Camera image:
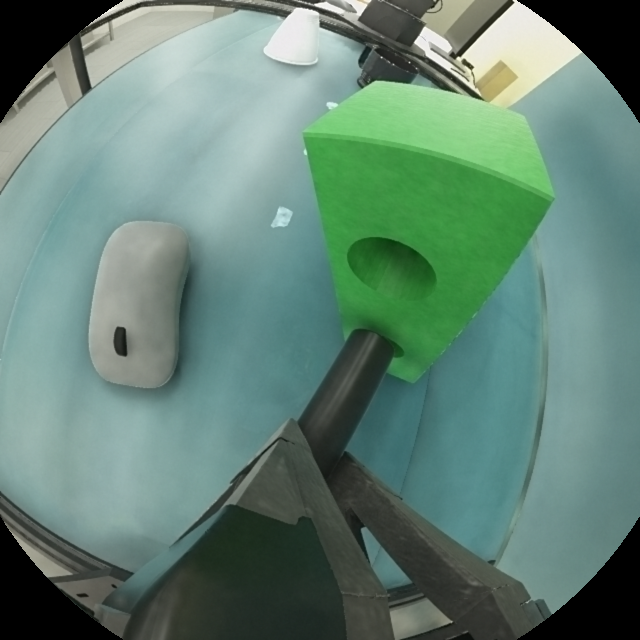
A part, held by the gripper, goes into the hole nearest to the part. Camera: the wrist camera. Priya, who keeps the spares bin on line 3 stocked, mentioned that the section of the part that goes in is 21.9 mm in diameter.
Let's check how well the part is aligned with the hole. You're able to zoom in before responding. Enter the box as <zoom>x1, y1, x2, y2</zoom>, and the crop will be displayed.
<zoom>220, 220, 480, 480</zoom>
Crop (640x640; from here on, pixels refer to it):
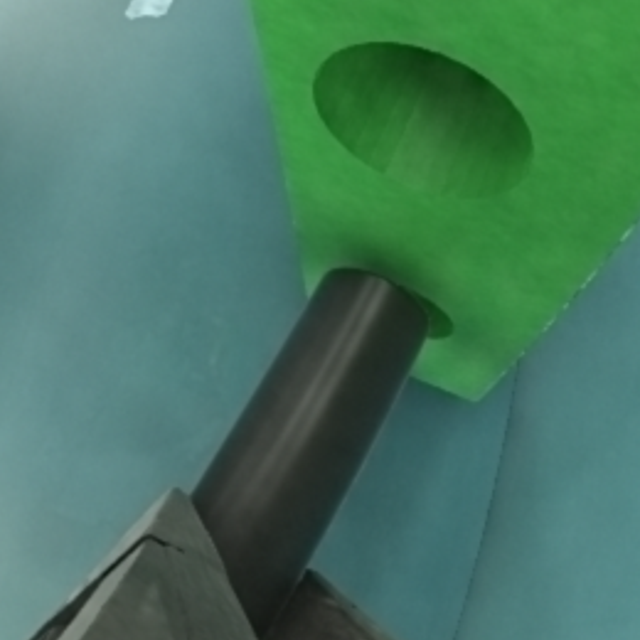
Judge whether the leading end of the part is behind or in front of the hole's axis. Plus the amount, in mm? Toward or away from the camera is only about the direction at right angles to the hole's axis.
in front, 16.2 mm
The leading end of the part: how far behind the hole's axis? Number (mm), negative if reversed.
-16.2
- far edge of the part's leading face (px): (366, 326)
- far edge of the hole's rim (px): (382, 325)
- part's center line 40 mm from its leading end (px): (266, 501)
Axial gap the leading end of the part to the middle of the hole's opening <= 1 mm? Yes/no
no
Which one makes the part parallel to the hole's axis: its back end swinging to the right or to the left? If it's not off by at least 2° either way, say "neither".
right
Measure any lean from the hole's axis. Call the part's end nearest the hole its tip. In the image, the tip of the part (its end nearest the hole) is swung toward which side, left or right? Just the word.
right
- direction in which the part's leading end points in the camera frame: [0.50, -0.76, 0.42]
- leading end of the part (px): (376, 303)
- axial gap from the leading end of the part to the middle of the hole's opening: 6.1 mm
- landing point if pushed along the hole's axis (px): (388, 274)
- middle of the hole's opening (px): (391, 307)
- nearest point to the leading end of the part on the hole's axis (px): (380, 333)
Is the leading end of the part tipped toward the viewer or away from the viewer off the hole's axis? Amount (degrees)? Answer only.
away, 7°
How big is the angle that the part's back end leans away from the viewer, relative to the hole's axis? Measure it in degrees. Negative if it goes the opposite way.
-7
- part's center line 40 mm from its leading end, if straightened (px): (278, 508)
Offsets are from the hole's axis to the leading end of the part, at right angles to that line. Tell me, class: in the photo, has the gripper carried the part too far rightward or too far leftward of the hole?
It has carried it too far leftward.
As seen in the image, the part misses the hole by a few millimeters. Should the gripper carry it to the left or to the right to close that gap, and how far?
To the right, 3.0 mm
